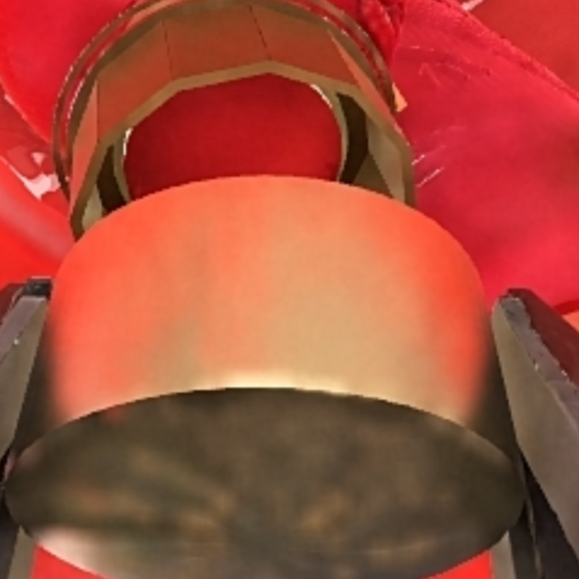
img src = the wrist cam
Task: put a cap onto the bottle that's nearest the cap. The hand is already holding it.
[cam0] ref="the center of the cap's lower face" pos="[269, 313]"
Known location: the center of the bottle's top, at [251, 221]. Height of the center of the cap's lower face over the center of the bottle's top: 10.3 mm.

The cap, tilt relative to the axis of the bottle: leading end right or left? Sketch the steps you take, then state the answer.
Leading end at [269, 313]
20 mm back along its center line: [265, 494]
If it were straight, that would be at [304, 456]
The difference has a component of 47.1 px left
At about 10.71 px/mm, that's 47.1 / 10.71 = 4.4 mm
Its back end leans asin(4.4 / 20) = 13° that way, so its leading end points right
So: Right

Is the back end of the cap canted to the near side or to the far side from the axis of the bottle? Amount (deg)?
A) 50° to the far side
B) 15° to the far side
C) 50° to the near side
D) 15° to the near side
B

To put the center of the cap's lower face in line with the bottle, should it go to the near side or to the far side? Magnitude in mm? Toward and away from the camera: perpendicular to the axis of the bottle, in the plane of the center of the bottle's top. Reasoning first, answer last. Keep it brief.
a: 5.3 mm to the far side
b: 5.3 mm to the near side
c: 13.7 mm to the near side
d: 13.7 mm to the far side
Leading end at [269, 313], bottle at [251, 221]
Gap along the axis ≈ 10.3 mm
Pushed straight on, it lands at [255, 257]
Its miss has a component of 35.8 px to the far side
Scale that way ≈ 6.7 px/mm
Offset = 35.8 / 6.7 = 5.3 mm
So: b

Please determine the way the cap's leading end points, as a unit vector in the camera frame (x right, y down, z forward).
[0.00, -0.68, 0.73]

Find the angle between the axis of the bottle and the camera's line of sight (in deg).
36°

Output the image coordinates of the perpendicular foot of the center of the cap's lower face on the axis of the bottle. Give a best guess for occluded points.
[264, 275]

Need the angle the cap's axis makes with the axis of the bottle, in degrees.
19°
